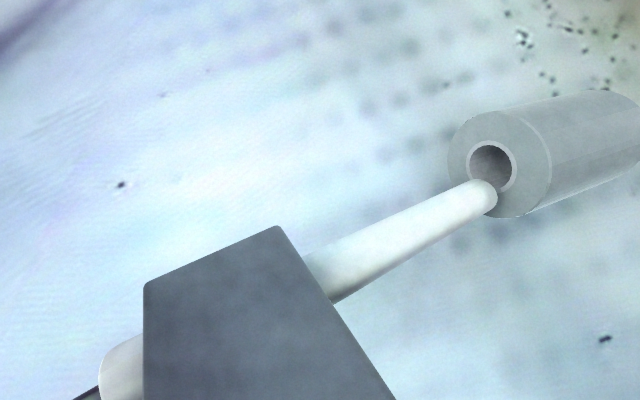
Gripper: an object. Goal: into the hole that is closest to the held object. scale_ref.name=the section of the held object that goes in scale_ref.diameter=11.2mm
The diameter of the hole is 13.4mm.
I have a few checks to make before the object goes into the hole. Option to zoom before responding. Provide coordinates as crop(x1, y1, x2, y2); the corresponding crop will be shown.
crop(390, 110, 580, 300)
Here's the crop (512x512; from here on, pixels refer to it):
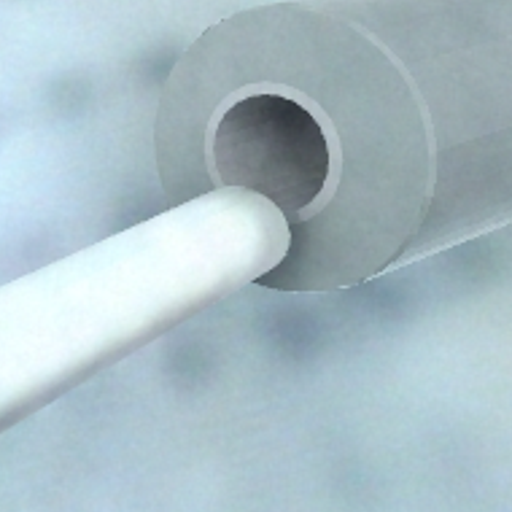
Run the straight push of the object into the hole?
Not yet. Tilt the object's tail end 7° toward the top of the picture, pivoting on its leading end. Shift the object 6.6 mm toward the top of the picture and 1.5 mm to the near side. Then guide it straight in.
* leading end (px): [250, 224]
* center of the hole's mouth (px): [266, 155]
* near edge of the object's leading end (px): [291, 213]
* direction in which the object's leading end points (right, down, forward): [0.87, -0.37, 0.33]
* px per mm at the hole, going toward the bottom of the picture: 9.2
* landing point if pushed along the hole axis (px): [277, 215]
